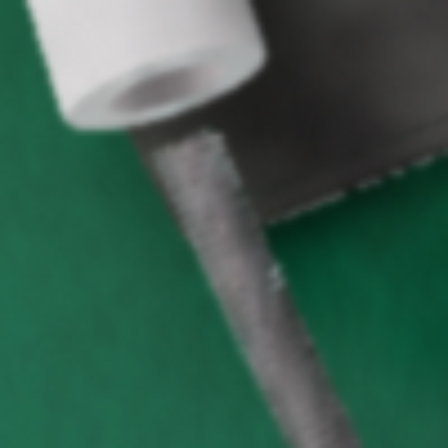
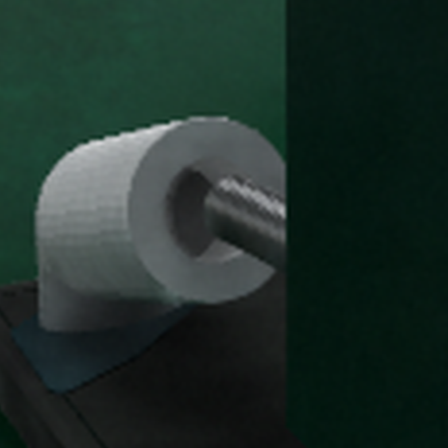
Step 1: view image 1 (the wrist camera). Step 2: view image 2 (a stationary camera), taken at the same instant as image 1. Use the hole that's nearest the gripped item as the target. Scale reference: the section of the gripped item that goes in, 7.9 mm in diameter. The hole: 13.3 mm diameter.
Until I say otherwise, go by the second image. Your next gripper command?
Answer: Swing the gripped item's tail end 15 deg up in the image, pivoting on its leading end. Then guide it straight in.
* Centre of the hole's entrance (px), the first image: (166, 88)
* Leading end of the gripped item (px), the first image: (183, 140)
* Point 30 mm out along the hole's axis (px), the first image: (255, 345)
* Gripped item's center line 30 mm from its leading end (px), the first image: (296, 386)
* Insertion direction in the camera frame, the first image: [-0.36, -0.92, 0.14]
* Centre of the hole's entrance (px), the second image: (212, 210)
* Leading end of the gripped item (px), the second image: (232, 208)
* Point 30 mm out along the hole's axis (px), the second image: (321, 199)
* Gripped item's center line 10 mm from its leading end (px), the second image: (269, 226)
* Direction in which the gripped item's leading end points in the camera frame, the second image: [-0.28, -0.30, 0.91]
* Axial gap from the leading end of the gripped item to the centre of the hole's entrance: 6.1 mm
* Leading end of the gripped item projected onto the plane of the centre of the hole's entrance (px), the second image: (212, 210)
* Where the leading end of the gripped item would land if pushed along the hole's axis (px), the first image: (166, 88)
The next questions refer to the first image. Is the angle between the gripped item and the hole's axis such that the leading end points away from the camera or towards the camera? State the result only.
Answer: Towards
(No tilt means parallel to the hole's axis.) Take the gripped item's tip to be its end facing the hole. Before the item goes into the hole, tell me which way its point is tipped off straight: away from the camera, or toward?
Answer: Toward
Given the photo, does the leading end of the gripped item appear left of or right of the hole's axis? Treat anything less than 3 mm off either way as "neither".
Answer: neither
